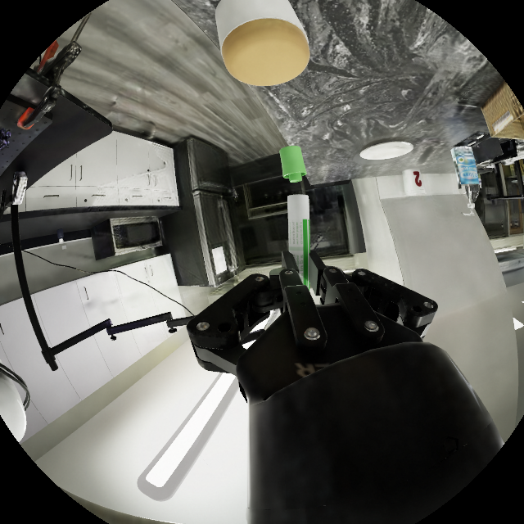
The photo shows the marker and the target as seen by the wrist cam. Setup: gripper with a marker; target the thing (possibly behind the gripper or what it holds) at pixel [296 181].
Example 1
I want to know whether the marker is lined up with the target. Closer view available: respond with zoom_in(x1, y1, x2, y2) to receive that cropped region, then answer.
zoom_in(250, 160, 350, 260)
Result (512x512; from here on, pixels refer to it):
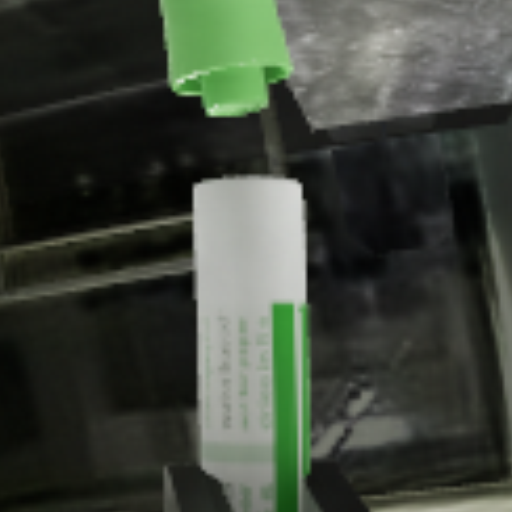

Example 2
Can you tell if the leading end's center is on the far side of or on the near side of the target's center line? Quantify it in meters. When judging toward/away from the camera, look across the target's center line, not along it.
Hard to tell from this view: probably between 0.0010 m to the far side and 0.0150 m to the far side. A closer look or another angle would help.

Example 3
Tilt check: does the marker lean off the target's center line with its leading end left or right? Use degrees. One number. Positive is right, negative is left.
7

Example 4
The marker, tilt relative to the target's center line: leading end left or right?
Right
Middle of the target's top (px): (237,109)
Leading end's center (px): (247,184)
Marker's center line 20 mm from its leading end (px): (252,310)
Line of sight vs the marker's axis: 82°
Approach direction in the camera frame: [-0.16, -0.97, -0.15]
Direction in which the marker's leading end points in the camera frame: [-0.04, -0.99, -0.17]
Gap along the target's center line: 0.0111 m
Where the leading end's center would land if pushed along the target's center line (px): (235,115)
